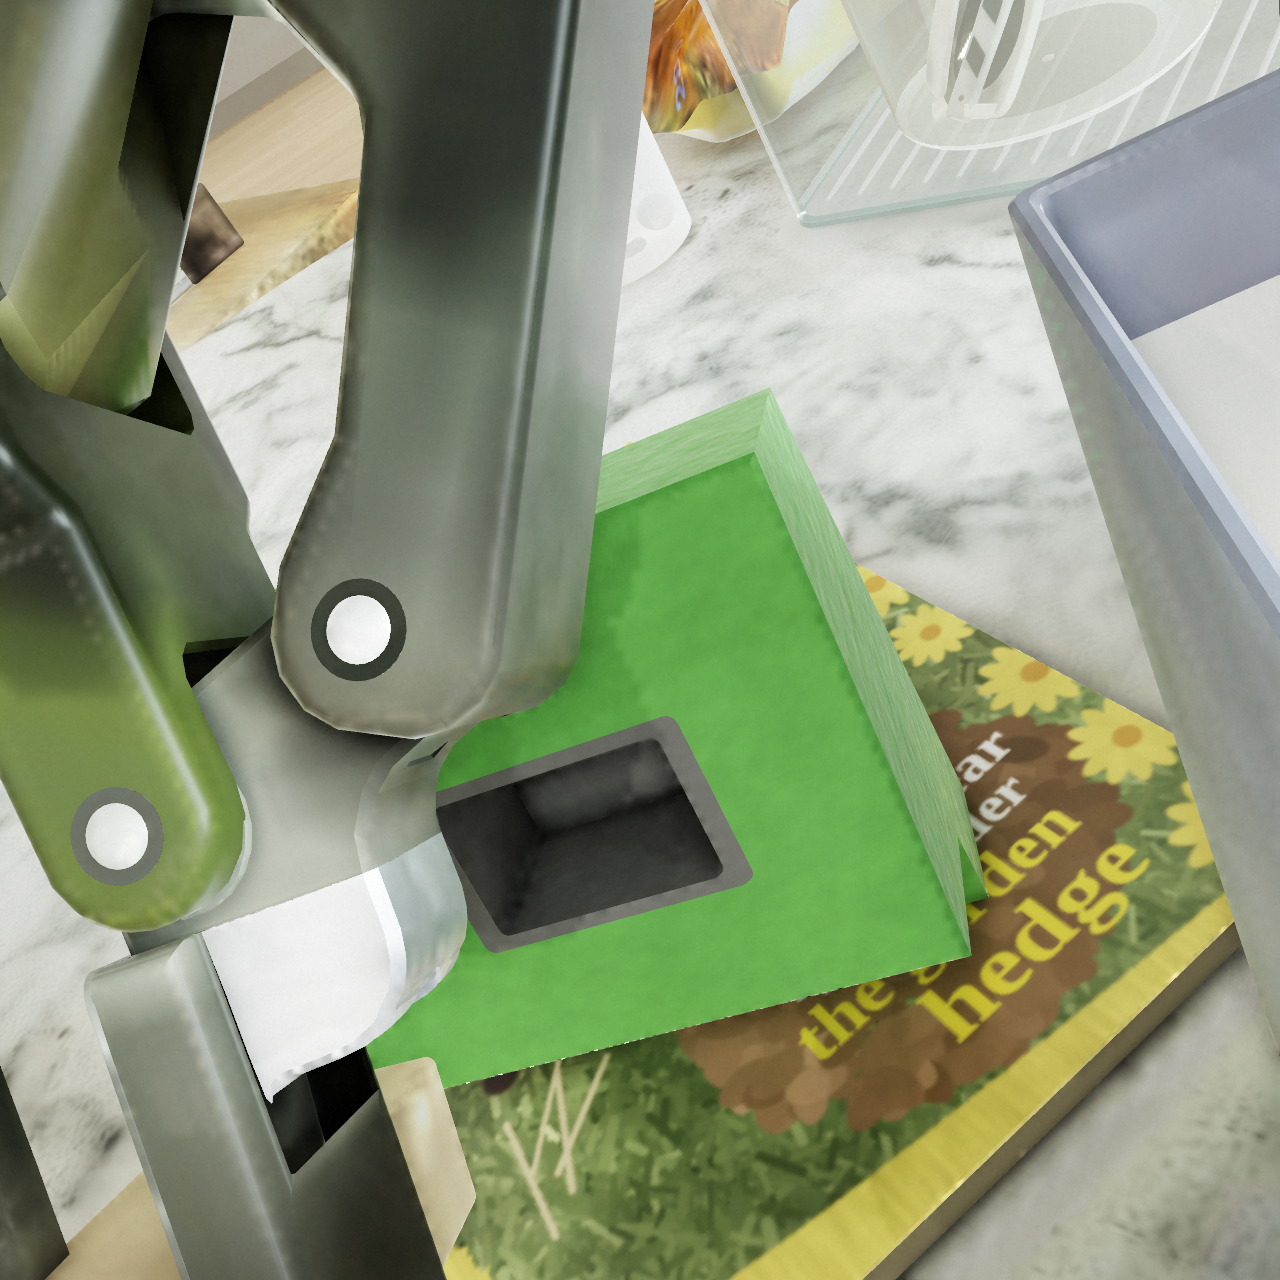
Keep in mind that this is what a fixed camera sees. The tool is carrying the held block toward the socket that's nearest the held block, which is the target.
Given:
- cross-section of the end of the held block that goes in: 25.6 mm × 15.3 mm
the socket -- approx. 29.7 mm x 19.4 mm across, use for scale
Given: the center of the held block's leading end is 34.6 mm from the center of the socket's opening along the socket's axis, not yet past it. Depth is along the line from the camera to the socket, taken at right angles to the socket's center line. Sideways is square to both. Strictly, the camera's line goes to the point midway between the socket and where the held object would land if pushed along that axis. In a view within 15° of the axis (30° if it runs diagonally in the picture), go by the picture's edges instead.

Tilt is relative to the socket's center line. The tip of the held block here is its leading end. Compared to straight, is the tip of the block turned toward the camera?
No
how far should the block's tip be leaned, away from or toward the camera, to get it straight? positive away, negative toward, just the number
-21°
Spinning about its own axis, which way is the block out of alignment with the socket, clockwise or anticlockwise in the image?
It's out clockwise.
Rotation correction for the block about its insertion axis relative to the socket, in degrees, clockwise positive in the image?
-6
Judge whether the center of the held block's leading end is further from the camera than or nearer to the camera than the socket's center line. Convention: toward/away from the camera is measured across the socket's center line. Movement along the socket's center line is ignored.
Further
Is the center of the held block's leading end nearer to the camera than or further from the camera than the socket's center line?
Further
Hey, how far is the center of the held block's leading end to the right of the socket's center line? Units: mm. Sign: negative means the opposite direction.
-11.0
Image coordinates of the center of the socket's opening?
(576, 842)
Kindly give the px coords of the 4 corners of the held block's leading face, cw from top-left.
(200, 1110), (436, 1051), (479, 1198), (243, 1253)
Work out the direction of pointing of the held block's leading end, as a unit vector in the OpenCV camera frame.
[0.10, -0.07, 0.99]
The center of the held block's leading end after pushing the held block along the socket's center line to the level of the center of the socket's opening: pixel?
(439, 934)
